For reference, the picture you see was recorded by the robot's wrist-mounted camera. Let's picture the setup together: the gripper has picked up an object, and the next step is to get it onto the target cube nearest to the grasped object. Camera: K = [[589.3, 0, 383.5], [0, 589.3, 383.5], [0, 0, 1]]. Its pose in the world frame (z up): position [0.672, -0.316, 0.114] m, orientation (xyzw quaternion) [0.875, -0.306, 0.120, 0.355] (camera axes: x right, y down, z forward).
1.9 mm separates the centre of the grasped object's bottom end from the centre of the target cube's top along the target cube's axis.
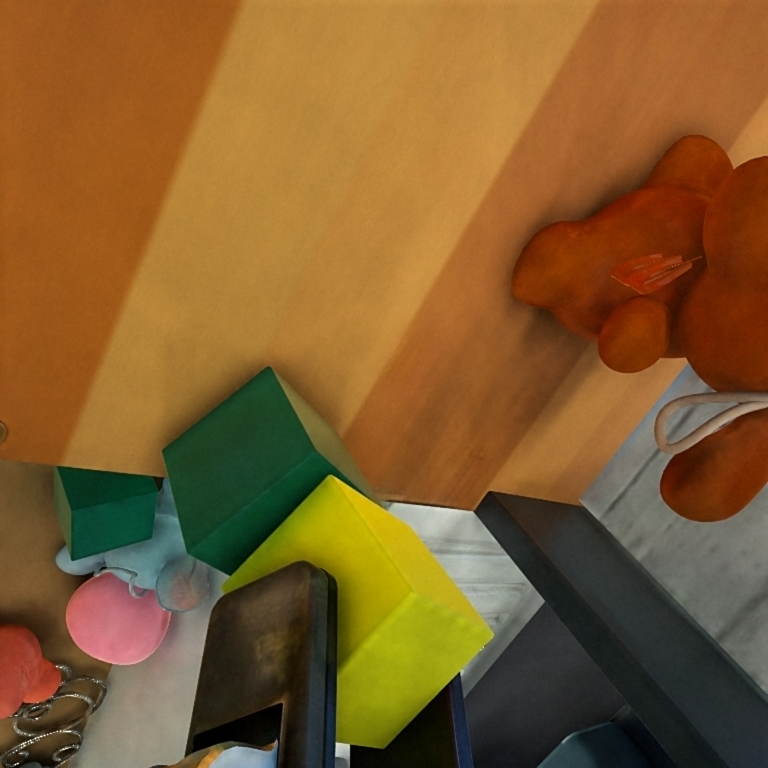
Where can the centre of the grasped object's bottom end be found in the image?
(322, 553)

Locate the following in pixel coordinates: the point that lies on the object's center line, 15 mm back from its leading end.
(356, 612)

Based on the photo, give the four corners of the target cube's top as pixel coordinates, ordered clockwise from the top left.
(183, 555), (316, 450), (391, 518), (280, 605)

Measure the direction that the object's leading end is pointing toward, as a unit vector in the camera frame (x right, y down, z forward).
[-0.48, -0.48, 0.73]

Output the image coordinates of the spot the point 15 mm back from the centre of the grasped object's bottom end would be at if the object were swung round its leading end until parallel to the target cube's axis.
(352, 617)

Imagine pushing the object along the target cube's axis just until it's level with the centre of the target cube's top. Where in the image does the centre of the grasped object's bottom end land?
(319, 546)

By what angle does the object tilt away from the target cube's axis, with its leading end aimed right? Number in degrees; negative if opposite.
-4

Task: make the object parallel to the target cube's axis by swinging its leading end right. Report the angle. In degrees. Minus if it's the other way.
+4

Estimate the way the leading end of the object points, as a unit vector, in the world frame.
[-0.09, -0.02, -1.00]

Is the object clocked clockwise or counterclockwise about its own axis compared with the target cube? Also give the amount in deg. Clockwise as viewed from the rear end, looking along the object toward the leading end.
6° counterclockwise

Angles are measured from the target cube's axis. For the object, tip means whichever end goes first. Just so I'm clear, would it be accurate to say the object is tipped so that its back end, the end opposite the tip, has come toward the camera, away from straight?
Yes

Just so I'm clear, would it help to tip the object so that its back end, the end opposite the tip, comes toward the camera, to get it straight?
No

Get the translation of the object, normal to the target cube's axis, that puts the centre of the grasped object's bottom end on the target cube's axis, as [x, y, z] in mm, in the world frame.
[-0.7, 7.1, 0.0]

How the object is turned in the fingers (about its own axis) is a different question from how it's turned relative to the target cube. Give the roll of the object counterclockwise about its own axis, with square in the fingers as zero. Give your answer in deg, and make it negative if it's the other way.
+3

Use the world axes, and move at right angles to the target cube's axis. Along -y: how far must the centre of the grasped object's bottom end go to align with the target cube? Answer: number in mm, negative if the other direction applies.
-7.1

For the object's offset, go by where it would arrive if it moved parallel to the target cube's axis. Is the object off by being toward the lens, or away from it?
Away from the lens, 6.5 mm.

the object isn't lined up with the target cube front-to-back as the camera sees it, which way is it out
back, away from the camera

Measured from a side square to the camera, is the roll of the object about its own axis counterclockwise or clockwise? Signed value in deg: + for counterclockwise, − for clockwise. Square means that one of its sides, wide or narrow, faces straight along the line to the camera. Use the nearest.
+21
